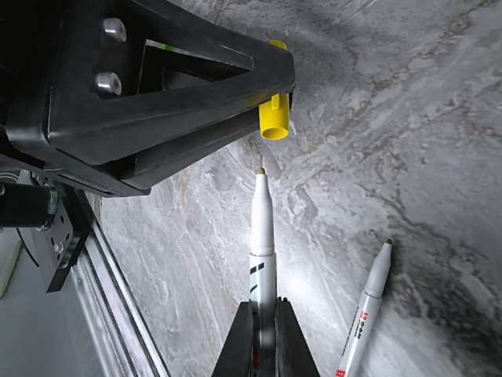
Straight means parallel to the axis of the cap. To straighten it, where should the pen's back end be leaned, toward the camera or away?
It should be leaned toward the camera.
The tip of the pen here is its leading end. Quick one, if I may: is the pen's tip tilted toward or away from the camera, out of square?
Toward
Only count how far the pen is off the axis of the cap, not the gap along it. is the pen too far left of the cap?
yes
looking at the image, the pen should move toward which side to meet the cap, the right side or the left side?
the right side
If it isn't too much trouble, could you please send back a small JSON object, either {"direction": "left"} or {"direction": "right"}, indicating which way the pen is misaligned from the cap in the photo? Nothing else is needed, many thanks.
{"direction": "left"}
